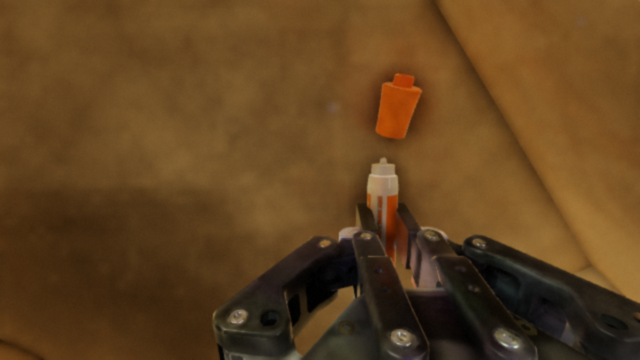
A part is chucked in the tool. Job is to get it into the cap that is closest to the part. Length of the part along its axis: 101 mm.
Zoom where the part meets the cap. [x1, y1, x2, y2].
[340, 90, 480, 230]
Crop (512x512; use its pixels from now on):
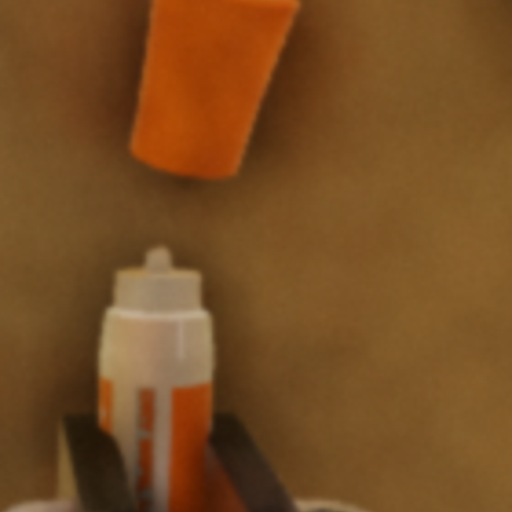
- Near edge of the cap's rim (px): [180, 172]

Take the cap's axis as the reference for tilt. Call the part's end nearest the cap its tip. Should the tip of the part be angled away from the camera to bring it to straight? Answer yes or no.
no

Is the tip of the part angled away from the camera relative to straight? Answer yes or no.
yes

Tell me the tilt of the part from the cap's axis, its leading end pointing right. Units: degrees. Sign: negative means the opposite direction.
-12

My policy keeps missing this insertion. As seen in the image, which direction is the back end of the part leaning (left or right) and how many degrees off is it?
Right, 12 degrees
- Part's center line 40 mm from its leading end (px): [151, 497]
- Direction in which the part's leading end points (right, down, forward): [-0.01, -0.98, -0.17]
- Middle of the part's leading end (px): [158, 247]
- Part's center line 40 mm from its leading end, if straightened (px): [105, 458]
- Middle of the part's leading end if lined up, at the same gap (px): [159, 254]
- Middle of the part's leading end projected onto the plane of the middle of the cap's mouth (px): [183, 152]
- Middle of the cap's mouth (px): [183, 158]
